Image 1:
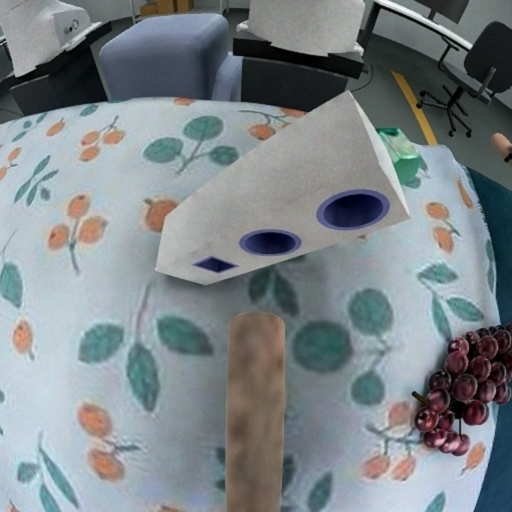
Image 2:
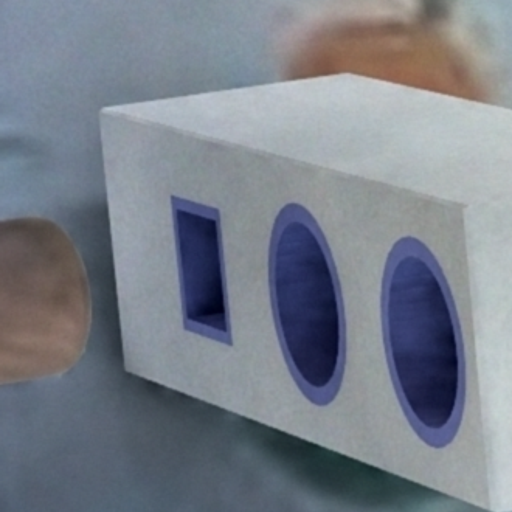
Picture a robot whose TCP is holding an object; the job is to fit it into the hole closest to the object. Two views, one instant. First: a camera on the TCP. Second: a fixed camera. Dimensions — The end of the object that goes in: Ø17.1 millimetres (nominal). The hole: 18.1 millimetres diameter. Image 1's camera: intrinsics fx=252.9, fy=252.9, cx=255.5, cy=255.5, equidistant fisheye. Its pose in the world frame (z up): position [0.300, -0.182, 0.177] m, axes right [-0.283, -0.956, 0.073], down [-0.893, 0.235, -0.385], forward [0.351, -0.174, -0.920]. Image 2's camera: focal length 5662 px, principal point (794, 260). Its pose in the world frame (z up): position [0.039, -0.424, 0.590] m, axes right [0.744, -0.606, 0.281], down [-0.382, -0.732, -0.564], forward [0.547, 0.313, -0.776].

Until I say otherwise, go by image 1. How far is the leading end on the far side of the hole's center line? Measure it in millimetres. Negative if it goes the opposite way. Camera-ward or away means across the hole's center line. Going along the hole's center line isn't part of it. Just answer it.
-3.3
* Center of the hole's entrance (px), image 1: (270, 244)
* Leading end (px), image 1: (257, 312)
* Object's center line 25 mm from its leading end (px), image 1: (255, 392)
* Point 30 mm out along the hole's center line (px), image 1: (270, 329)
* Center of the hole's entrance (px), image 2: (306, 304)
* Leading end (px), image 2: (81, 289)
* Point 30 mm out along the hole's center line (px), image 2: (43, 346)
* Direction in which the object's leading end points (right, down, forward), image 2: [0.89, -0.14, 0.43]
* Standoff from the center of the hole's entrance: 24.9 mm
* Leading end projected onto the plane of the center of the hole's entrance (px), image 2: (299, 255)
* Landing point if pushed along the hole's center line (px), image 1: (258, 240)
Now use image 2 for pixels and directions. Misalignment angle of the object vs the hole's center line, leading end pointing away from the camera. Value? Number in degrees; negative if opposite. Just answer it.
0
